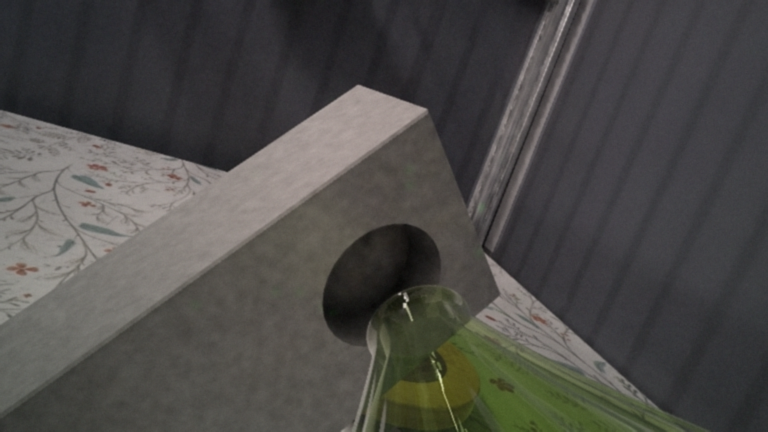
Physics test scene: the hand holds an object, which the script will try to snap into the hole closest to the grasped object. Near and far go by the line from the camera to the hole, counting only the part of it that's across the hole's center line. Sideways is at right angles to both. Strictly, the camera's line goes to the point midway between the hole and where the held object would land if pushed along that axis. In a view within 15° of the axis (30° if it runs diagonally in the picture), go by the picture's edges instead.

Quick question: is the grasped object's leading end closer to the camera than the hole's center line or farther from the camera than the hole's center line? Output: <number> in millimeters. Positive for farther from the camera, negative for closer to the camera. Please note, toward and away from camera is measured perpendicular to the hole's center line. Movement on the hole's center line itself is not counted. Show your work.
Leading end at [417, 325], hole at [385, 287]
Gap along the axis ≈ 13.5 mm
Pushed straight in, it lands at [393, 302]
Its miss has a component of 16.1 px farther from the camera
Scale that way ≈ 2.41 px/mm
Offset = 16.1 / 2.41 = 6.7 mm
So: 6.7
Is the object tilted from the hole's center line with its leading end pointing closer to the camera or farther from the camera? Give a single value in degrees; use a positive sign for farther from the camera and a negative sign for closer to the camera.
6
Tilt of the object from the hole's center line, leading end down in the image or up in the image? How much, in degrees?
17° up
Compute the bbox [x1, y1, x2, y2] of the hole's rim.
[322, 223, 440, 346]
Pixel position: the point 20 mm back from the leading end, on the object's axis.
[439, 378]
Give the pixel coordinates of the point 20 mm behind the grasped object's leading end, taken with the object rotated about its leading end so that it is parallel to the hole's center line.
[461, 365]
